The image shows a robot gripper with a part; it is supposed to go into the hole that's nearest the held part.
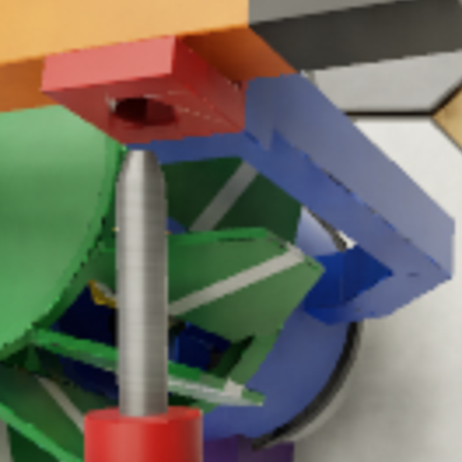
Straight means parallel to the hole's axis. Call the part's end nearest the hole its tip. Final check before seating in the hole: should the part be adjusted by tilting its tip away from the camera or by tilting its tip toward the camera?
It should be adjusted by tilting its tip 15.1° away from the camera.
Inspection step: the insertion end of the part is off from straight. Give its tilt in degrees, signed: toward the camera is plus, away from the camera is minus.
15.1°
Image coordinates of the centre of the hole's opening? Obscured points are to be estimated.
(143, 112)
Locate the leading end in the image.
(140, 150)
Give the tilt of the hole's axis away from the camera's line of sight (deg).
68.7°
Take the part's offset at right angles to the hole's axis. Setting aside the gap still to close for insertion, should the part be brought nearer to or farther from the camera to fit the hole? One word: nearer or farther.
nearer
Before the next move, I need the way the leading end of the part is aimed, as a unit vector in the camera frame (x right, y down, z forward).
[-0.01, -1.00, 0.03]
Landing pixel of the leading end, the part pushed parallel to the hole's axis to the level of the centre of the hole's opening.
(143, 120)
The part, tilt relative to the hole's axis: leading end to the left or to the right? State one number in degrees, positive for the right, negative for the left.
-6.6
